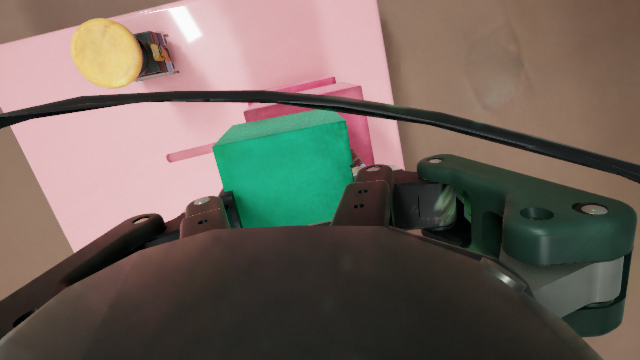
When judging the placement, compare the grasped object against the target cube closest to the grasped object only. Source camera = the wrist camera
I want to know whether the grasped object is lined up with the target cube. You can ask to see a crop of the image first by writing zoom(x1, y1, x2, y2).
zoom(230, 0, 590, 360)
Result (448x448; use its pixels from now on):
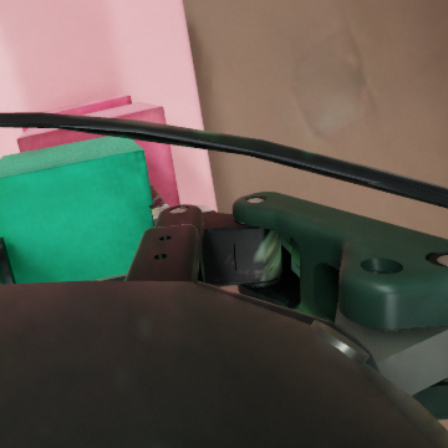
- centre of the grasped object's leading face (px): (76, 202)
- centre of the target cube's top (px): (106, 195)
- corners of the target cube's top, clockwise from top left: (15, 138), (164, 105), (188, 246), (53, 276)
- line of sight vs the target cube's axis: 14°
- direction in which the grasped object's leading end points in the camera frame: [-0.09, -0.29, 0.95]
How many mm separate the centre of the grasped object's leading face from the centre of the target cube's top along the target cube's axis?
Can't tell exactly from nearly end-on: roughly 0 to 9 mm. A look from the side would help.
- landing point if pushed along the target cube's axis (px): (76, 200)
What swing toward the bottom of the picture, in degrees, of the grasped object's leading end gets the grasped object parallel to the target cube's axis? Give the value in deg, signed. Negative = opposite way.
0
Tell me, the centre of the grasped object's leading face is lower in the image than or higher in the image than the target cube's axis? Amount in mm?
2.2 mm lower
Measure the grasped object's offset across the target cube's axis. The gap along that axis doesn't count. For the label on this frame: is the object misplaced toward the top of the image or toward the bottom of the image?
Bottom
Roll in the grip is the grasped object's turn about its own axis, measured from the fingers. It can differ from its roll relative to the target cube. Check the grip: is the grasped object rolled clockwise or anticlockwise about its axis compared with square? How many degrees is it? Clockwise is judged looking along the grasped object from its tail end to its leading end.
1° clockwise
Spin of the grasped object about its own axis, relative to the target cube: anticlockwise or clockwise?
clockwise
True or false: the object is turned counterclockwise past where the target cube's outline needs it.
False
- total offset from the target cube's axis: 12.6 mm
